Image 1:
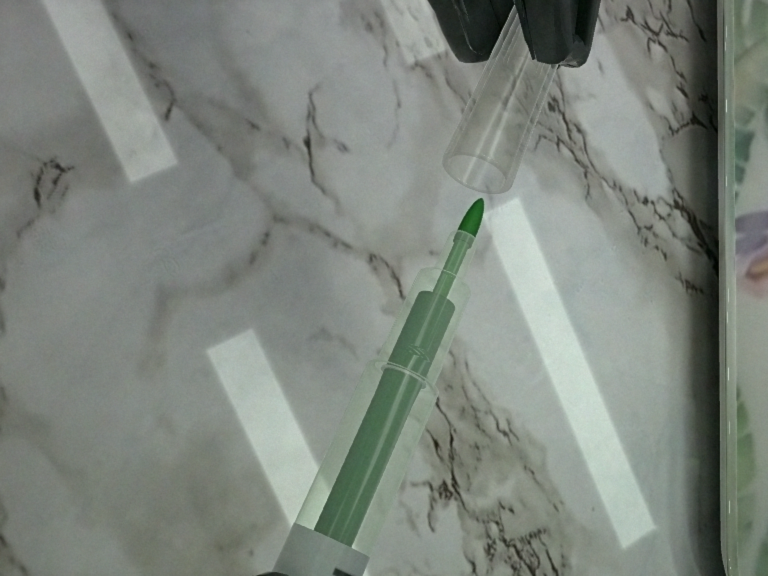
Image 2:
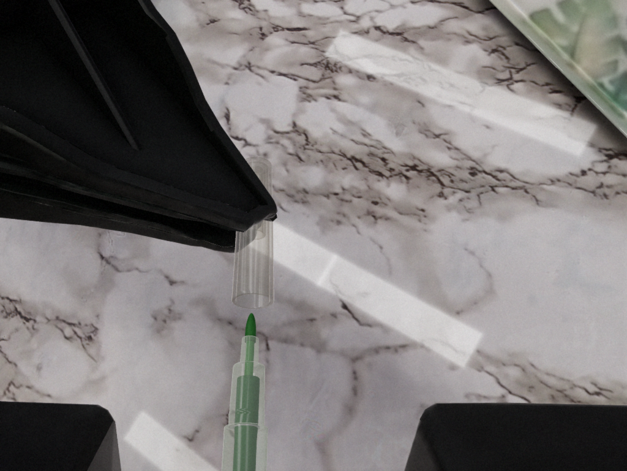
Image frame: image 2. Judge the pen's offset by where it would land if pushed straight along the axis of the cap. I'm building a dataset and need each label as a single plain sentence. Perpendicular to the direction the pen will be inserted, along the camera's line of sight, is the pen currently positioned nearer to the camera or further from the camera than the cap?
It is positioned nearer to the camera.

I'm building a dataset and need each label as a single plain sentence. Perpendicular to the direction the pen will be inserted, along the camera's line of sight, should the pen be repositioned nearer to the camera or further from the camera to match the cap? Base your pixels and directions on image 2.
It should be repositioned further from the camera.
